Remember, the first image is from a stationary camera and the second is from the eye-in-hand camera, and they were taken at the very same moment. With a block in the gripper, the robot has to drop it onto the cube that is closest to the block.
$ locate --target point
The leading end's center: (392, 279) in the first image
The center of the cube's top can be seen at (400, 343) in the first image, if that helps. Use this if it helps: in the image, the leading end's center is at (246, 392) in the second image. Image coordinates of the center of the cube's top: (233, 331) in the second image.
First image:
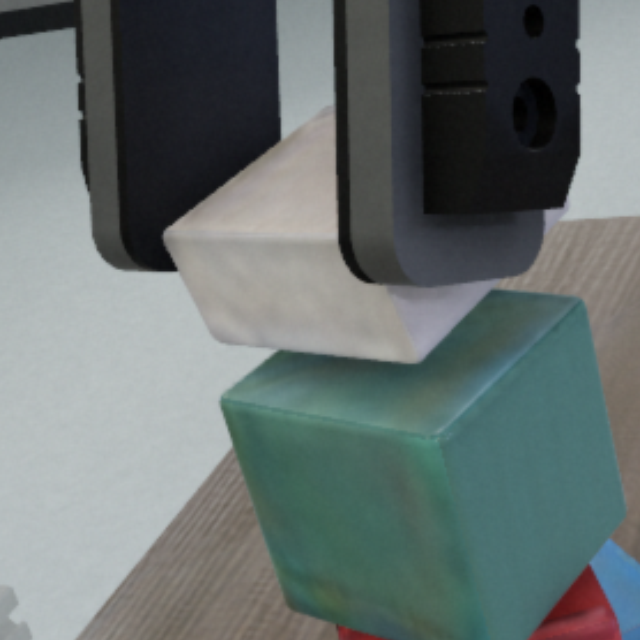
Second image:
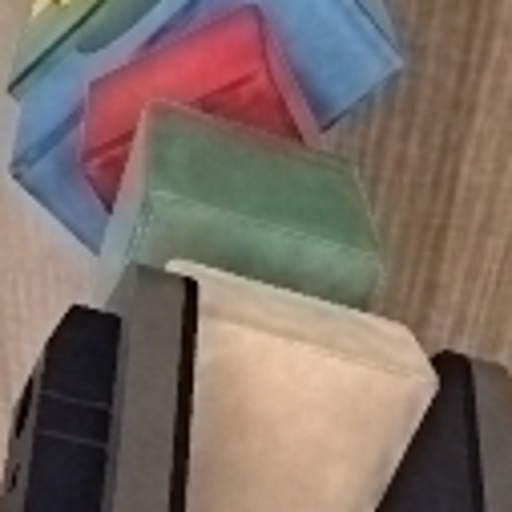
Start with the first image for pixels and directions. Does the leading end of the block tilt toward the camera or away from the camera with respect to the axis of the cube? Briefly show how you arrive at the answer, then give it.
If it were straight, the block would be seen about 67° from end-on
It's seen about 65° from end-on
Its tail end leans 67 - 65 = 2° toward the camera, so its leading end points away from the camera
So: Away
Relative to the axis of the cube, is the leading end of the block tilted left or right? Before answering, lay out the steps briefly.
Leading end at (392, 279)
10 mm back along its center line: (359, 200)
If it were straight, that would be at (371, 195)
The difference has a component of 13.0 px left
At about 9.45 px/mm, that's 13.0 / 9.45 = 1.4 mm
Its tail end leans asin(1.4 / 10) = 8° that way, so its leading end points right
So: Right
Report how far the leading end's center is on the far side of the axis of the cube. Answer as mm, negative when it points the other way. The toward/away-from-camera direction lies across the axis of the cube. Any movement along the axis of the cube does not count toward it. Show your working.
The first image: leading end at (392, 279), cube at (400, 343)
The second image: leading end at (246, 392), cube at (233, 331)
Let g be the gap along the axis, d the offset away from the first image's camera, and s the offset to the right in the first image
s ≈ 0.9 mm
In the first image it looks 7.0 mm out along the axis: 0.9 g + 0.44 d = 7.0
In the second image it looks 7.4 mm out along the axis: 0.55 g + 0.79 d + 0.27 s = 7.4
Solving: g = 5.1 mm, d = 5.5 mm
So: 5.5
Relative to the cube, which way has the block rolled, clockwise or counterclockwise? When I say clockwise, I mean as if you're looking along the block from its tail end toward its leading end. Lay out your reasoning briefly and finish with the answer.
Across its leading end, its midline runs from (311, 356) to (465, 209)
Matched to the cube, that would run from (316, 357) to (460, 209)
So it's rolled about 3° clockwise
So: Clockwise
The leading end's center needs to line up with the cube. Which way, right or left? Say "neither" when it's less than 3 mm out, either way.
neither
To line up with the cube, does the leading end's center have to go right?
No
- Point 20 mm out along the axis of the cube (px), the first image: (356, 170)
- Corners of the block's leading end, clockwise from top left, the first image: (213, 346), (367, 209), (576, 210), (425, 369)
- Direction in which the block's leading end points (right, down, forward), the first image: [0.35, 0.84, 0.41]
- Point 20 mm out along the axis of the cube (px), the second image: (242, 433)
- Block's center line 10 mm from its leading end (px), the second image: (261, 436)
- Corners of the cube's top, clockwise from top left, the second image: (146, 190), (395, 262), (306, 450), (80, 397)
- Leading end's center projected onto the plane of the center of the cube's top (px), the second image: (244, 368)
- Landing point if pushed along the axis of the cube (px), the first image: (403, 320)
